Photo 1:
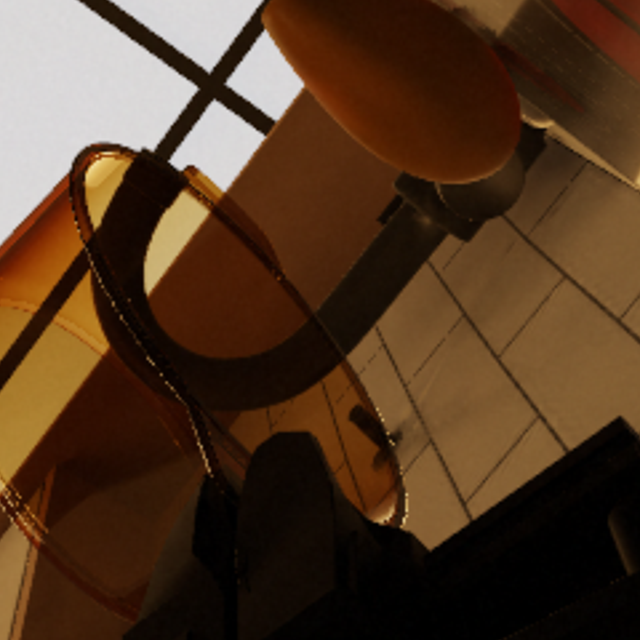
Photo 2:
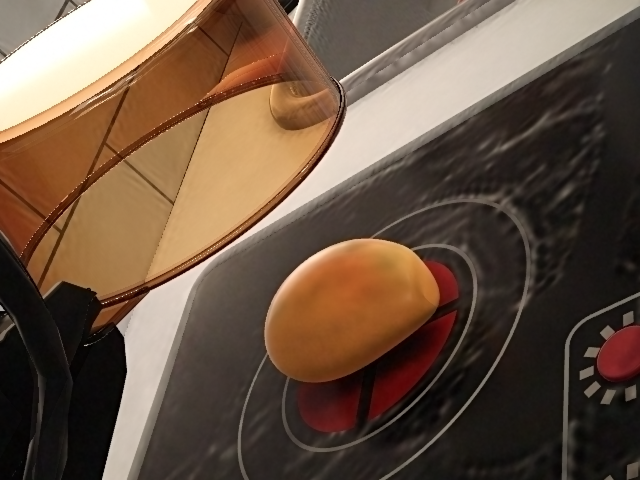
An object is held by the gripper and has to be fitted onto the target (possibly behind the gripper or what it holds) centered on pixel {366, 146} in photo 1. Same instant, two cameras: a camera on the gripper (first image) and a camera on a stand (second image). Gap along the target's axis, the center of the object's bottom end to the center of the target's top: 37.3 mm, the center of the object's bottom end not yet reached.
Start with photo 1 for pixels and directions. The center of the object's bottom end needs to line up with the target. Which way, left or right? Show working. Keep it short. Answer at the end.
Leading end at (250, 328), target at (366, 146)
Gap along the axis ≈ 37.3 mm
Pushed straight on, it lands at (382, 157)
Its miss has a component of 19.5 px right
Scale that way ≈ 5.93 px/mm
Offset = 19.5 / 5.93 = 3.3 mm
Final answer: Left

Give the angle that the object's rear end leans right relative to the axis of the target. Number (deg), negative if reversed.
-13

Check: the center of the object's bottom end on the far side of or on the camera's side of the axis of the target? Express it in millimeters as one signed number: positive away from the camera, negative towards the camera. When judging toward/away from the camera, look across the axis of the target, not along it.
-0.1

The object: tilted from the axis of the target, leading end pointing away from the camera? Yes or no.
No
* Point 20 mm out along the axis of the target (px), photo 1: (295, 238)
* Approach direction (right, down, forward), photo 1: [0.59, -0.78, -0.18]
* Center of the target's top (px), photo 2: (302, 281)
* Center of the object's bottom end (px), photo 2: (178, 188)
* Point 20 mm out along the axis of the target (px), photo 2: (243, 228)
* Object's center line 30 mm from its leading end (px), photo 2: (103, 76)
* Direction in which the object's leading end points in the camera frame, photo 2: [0.48, 0.76, 0.43]
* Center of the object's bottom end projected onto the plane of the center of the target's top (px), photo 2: (292, 289)

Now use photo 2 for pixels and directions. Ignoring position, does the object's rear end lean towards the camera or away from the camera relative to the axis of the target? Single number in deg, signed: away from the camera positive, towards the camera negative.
-2

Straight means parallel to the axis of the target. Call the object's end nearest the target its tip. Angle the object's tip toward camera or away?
toward
